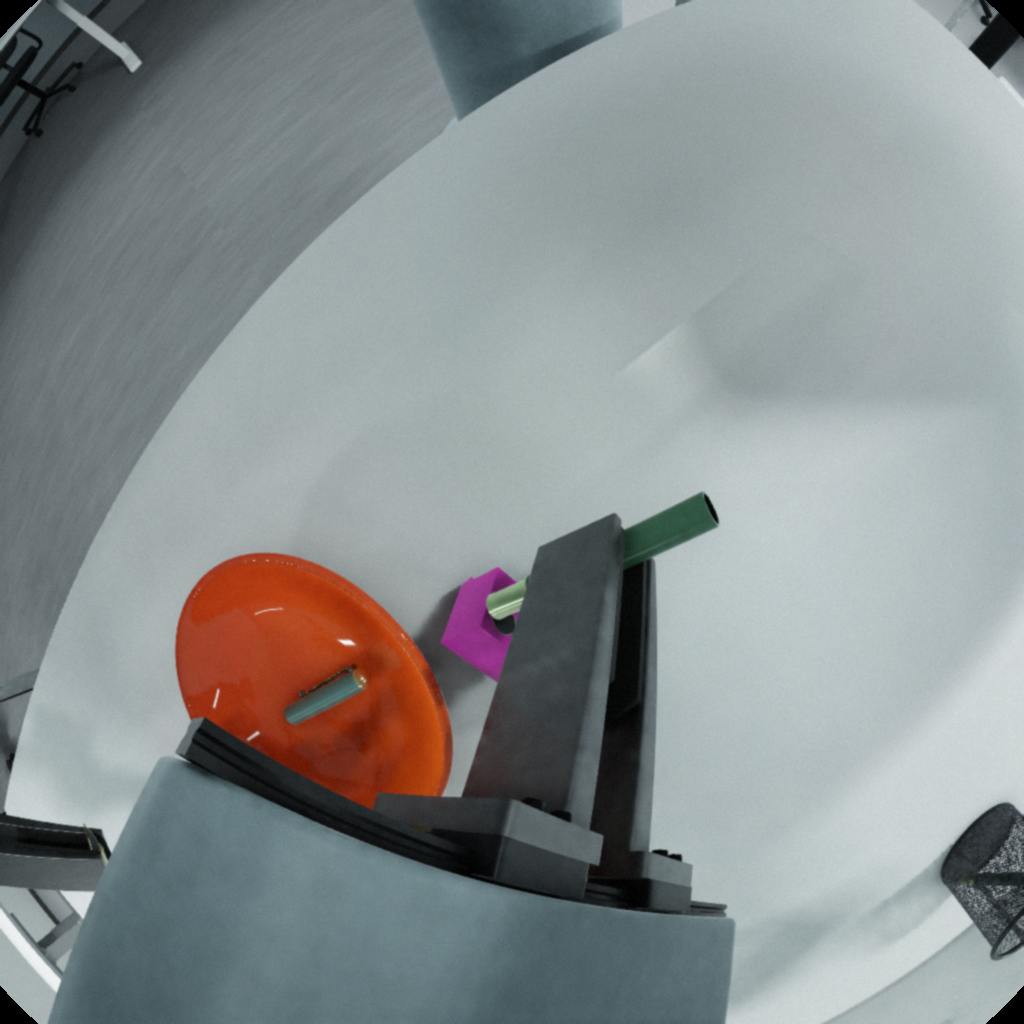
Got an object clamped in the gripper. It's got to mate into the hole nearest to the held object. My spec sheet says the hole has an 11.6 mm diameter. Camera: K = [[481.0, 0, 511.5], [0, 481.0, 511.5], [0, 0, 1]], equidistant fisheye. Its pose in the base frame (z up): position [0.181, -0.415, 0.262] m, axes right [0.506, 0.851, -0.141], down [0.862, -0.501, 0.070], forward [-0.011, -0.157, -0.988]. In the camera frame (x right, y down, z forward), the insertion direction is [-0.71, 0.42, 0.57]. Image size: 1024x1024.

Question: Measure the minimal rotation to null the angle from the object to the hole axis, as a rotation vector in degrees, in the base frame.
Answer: [3, -1, 1]
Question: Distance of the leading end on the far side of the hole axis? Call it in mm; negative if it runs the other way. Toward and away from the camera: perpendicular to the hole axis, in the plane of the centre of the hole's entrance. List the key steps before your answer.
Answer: Leading end at (494, 607), hole at (504, 619)
Gap along the axis ≈ 5.4 mm
Pushed straight in, it lands at (484, 611)
Its miss has a component of 15.0 px closer to the camera
Scale that way ≈ 1.78 px/mm
Offset = 15.0 / 1.78 = 8.4 mm
So: -8.4
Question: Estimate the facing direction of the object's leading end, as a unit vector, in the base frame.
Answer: [-0.02, -0.93, -0.37]
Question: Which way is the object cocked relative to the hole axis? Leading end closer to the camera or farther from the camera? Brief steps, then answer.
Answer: Leading end at (494, 607)
50 mm back along its center line: (612, 555)
If it were straight, that would be at (608, 555)
The difference has a component of 4.6 px farther from the camera
At about 1.46 px/mm, that's 4.6 / 1.46 = 3.2 mm
Its rear end leans asin(3.2 / 50) = 4° that way, so its leading end points closer to the camera
So: Closer
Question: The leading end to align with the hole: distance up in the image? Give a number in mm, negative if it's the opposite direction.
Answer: -5.7
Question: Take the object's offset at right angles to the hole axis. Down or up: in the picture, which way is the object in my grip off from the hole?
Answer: up
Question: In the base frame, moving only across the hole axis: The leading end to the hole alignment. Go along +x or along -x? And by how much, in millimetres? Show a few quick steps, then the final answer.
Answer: Move down in the image ≈ 5.7 mm, along [0.98, -0.09, 0.19]
Move farther from the camera ≈ 8.4 mm, along [0.21, 0.42, -0.88]
x: 5.7 × 0.98 + 8.4 × 0.21 = 7.4 mm
So: +x, 7.4 mm
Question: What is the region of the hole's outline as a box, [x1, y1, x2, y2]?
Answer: [493, 605, 514, 634]
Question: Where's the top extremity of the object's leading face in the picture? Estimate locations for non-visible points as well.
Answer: (489, 594)
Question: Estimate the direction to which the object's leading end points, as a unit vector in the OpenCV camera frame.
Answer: [-0.75, 0.42, 0.51]
